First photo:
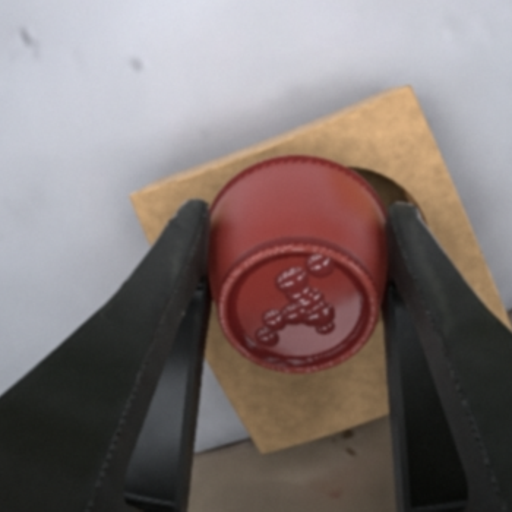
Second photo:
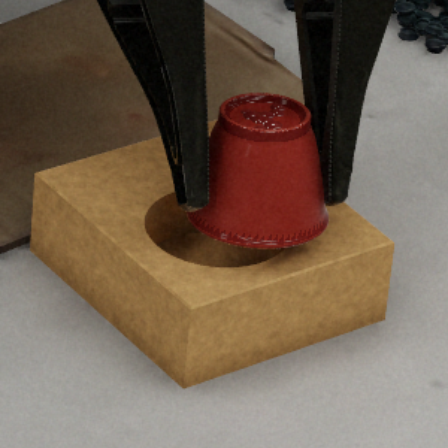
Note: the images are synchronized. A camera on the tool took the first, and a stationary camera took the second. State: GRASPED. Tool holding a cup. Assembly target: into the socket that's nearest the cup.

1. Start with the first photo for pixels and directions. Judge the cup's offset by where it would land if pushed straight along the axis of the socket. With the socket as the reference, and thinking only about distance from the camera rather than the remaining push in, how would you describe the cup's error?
Closer to the camera than the target
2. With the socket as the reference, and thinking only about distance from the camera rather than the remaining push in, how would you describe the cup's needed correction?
Further from the camera
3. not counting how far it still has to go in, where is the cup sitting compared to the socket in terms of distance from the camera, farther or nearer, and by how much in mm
nearer, 6.1 mm
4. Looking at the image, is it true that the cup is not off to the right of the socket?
Yes
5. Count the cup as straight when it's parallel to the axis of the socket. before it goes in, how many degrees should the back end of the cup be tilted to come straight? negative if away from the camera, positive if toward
+6°
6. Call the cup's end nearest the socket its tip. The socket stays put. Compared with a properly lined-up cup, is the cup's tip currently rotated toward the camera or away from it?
The tip is rotated 6° toward the camera.
